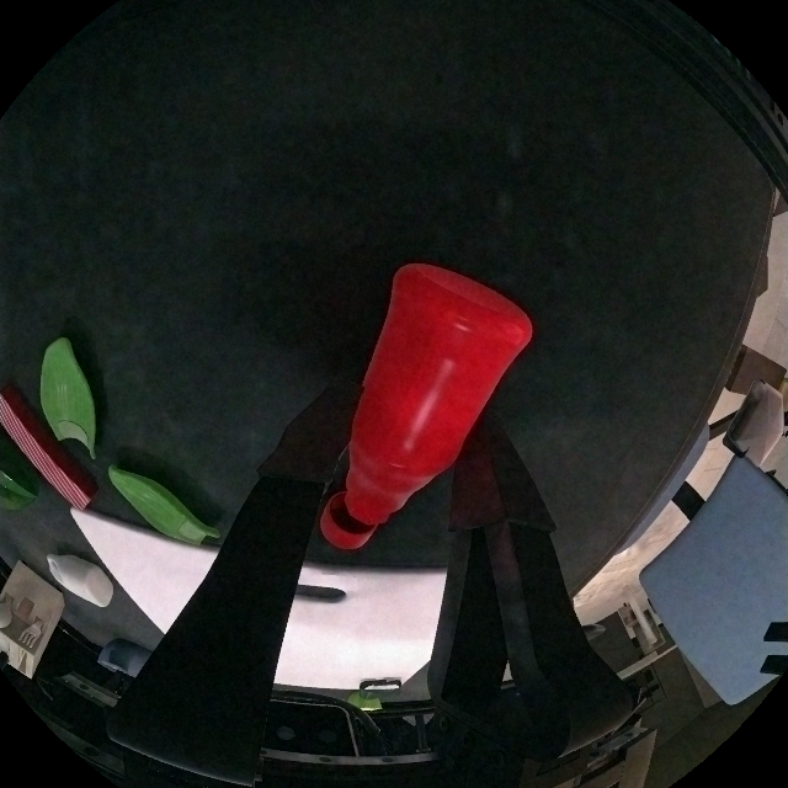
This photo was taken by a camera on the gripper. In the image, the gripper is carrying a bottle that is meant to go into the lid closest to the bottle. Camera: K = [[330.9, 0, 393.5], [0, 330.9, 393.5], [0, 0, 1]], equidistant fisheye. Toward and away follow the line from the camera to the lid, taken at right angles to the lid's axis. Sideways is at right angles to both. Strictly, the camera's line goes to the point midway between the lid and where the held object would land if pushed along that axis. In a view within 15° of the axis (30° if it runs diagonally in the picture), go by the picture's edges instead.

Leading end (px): (368, 504)
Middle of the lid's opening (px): (353, 512)
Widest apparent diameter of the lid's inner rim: 47 px
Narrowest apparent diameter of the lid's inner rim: 37 px
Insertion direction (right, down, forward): [-0.38, 0.76, 0.53]
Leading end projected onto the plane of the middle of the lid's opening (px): (352, 530)
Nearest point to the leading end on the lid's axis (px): (369, 485)
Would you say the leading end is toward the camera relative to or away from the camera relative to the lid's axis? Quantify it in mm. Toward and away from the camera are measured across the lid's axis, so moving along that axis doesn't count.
Toward, 7 mm
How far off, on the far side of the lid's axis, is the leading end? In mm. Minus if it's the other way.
-7
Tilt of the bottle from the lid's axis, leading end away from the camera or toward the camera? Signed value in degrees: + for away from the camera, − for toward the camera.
0
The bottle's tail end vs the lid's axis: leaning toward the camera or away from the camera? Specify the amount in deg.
0 deg
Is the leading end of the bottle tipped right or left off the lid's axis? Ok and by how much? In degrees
Right, 3 deg
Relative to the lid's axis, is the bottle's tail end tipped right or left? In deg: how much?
Left, 3 deg
